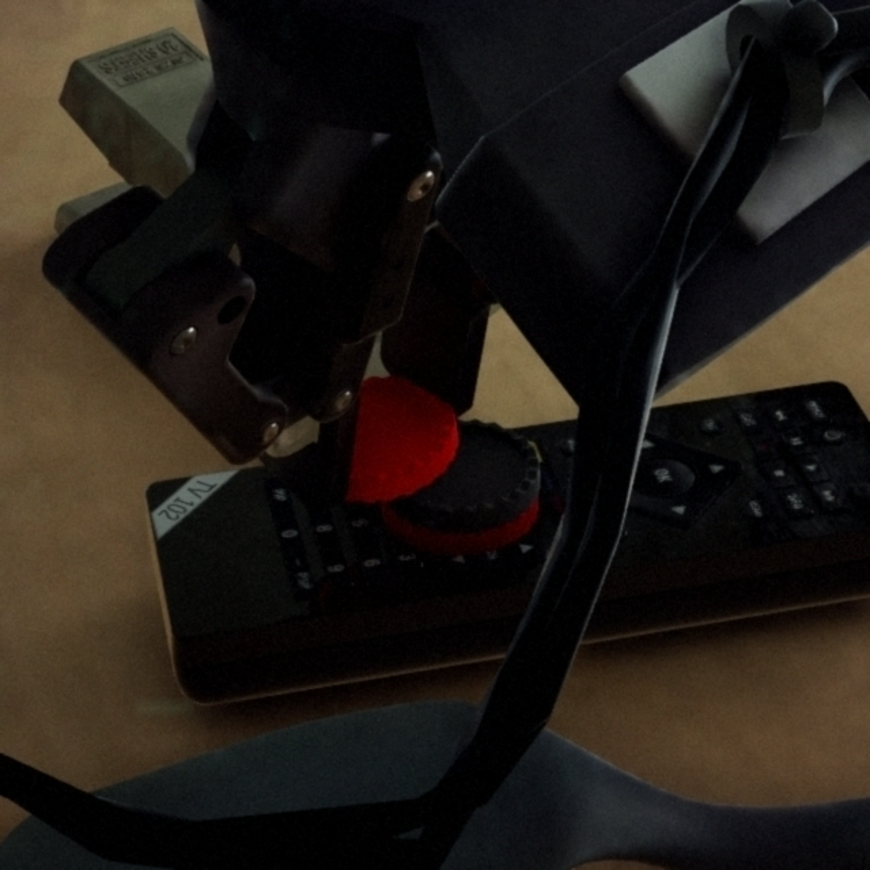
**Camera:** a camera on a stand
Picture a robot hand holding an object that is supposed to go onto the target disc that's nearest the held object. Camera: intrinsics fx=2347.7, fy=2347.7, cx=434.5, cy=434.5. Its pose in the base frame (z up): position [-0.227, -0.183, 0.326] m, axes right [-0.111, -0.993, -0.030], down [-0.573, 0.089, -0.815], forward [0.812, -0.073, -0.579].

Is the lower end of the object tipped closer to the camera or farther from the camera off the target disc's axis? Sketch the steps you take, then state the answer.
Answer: Lower end at (378, 450)
10 mm back along its center line: (371, 412)
If it were straight, that would be at (376, 409)
The difference has a component of 2.4 px closer to the camera
At about 2.82 px/mm, that's 2.4 / 2.82 = 0.9 mm
Its top leans asin(0.9 / 10) = 5° that way, so its lower end points farther from the camera
Answer: farther
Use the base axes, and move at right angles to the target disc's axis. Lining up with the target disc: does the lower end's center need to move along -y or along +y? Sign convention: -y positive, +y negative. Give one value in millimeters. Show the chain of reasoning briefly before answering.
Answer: Move right ≈ 16.7 mm, along [-0.08, -1.00, 0.00]
Move farther from the camera ≈ 5.2 mm, along [1.00, -0.08, 0.00]
y: 16.7 × -1.0 + 5.2 × -0.08 = -17.1 mm
Answer: +17.1
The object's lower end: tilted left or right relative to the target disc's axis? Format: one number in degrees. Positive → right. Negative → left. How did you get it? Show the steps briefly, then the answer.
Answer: Lower end at (378, 450)
10 mm back along its center line: (371, 412)
If it were straight, that would be at (376, 409)
The difference has a component of 5.7 px left
At about 4.96 px/mm, that's 5.7 / 4.96 = 1.1 mm
Its top leans asin(1.1 / 10) = 6° that way, so its lower end points right
Answer: +6
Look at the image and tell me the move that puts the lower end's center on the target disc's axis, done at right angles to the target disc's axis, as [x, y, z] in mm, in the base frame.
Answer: [3.8, -17.1, 0.0]
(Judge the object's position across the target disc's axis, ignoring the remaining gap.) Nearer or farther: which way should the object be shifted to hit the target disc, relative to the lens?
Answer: Farther
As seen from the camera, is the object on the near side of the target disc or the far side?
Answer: near
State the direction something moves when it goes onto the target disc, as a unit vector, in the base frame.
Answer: [0.00, 0.00, -1.00]
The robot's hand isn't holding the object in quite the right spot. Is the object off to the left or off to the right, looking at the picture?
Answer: It's off to the left.
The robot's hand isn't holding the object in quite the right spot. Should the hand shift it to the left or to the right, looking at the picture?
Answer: It should shift it to the right.
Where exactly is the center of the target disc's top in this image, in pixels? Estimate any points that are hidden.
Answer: (460, 462)
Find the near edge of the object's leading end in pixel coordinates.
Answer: (380, 503)
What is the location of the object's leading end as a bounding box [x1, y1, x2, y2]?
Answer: [299, 397, 458, 504]
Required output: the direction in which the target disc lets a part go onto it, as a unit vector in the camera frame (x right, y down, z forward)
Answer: [0.03, 0.82, 0.58]
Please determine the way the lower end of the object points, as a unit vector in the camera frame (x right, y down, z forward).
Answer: [0.14, 0.75, 0.64]
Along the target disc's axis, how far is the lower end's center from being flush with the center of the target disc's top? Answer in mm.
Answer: 7.9 mm
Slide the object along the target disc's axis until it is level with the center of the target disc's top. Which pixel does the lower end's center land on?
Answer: (380, 481)
